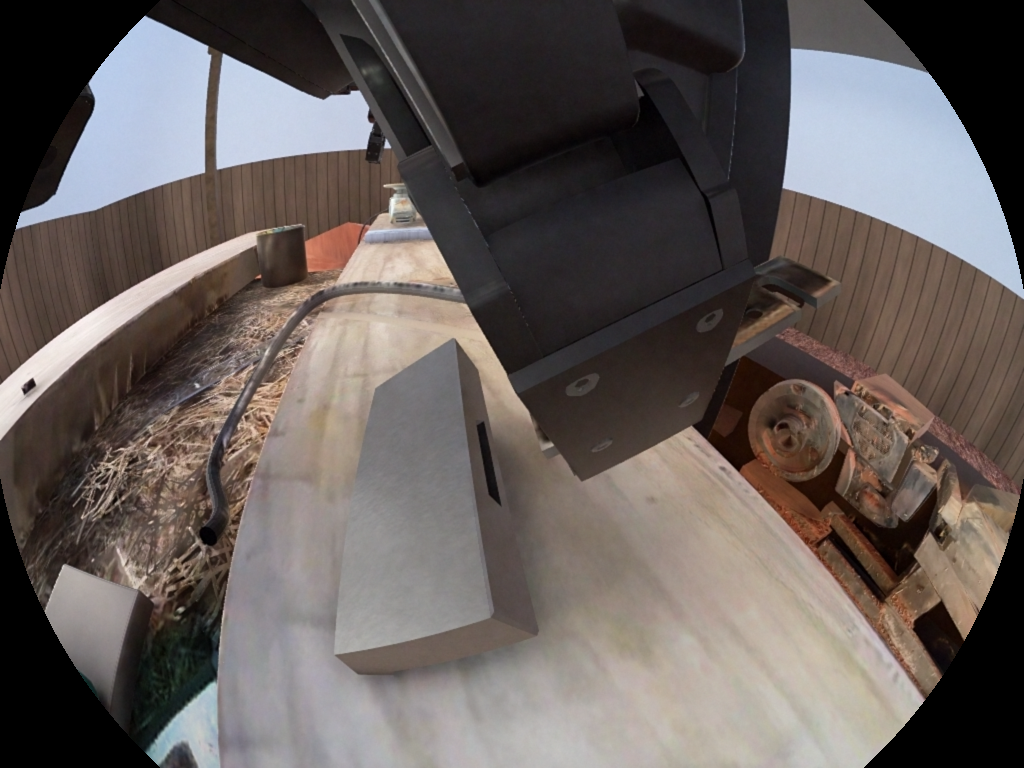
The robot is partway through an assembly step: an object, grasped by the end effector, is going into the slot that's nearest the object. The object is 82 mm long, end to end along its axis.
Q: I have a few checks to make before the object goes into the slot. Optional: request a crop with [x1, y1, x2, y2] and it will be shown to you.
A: [430, 130, 910, 610]
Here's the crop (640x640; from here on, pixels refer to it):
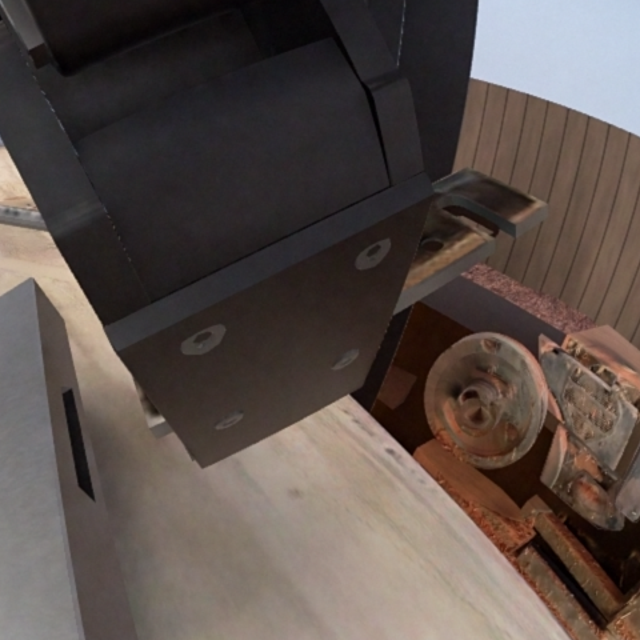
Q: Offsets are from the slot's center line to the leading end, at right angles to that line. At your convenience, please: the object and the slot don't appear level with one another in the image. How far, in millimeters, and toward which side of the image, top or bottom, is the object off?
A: Toward the top, 2.8 mm
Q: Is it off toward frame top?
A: Yes
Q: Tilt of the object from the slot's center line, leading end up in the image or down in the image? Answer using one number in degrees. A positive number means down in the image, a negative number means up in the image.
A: -2.8
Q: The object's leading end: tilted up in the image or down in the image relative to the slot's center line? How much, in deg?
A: up, 2.8°
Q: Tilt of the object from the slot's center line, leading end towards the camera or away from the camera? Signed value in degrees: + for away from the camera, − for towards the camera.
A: -0.6
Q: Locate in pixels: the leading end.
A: [134, 378]
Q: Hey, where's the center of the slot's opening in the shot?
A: [75, 430]
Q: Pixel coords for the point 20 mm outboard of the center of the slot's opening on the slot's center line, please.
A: [179, 373]
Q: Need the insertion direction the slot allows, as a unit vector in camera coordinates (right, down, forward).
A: [-0.86, 0.50, 0.12]
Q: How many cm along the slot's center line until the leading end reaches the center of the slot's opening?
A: 1.31 cm
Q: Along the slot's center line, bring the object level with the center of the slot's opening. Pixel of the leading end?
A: [66, 416]
